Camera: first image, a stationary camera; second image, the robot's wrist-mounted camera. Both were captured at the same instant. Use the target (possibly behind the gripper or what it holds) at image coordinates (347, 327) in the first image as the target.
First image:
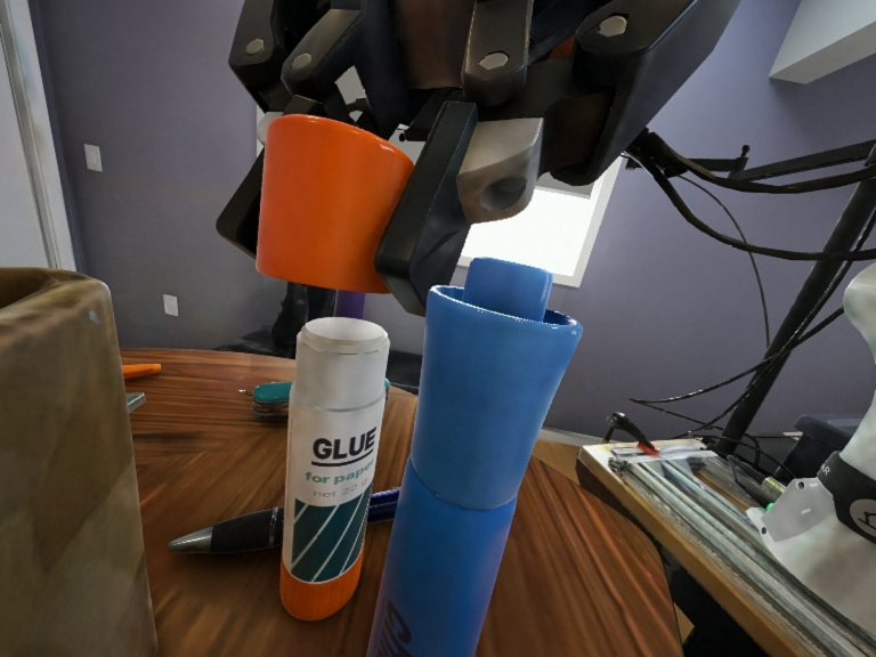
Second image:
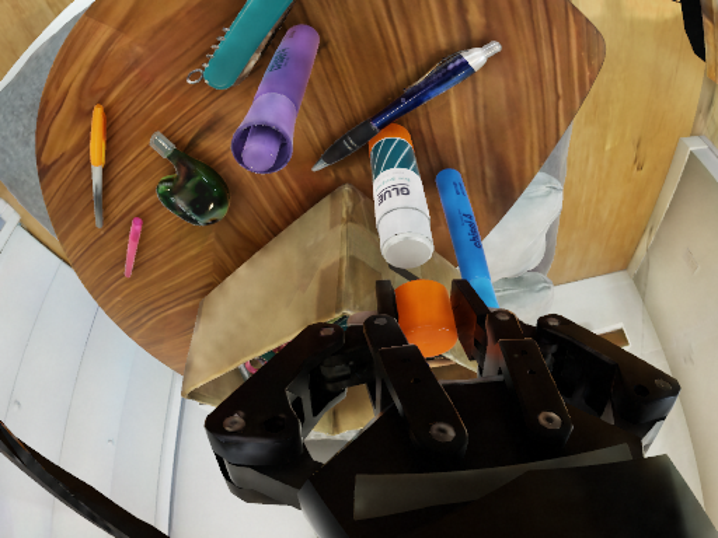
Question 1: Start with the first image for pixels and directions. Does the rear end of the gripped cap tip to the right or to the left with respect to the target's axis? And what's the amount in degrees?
Right, 2°
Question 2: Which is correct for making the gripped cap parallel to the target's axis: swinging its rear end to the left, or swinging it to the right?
Left
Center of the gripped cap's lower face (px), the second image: (419, 297)
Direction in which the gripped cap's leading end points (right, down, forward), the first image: [-0.19, 0.96, 0.20]
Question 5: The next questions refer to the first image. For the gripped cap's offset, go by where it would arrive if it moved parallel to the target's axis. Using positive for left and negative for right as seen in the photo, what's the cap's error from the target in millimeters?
+4.4 mm
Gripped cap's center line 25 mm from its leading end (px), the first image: (346, 152)
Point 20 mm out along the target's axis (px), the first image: (354, 253)
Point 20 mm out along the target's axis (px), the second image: (413, 290)
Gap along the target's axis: 14.5 mm
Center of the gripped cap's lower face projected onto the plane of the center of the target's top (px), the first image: (327, 344)
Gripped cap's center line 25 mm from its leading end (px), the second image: (425, 344)
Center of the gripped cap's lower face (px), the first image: (331, 280)
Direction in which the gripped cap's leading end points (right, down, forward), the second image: [-0.01, -0.75, 0.66]
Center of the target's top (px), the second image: (408, 254)
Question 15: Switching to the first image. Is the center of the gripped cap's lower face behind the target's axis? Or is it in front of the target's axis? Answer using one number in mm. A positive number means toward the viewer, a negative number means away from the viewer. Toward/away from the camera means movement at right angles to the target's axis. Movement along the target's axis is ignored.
14.1
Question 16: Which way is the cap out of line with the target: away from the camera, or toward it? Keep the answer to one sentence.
It is out of line toward the camera.
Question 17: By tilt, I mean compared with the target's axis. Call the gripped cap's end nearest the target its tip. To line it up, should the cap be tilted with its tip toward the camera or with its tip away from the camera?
Tilt it 3° with its tip away from the camera.
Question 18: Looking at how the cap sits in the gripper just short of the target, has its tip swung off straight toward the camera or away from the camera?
Its tip has swung 3° toward the camera.
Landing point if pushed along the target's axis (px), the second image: (415, 273)
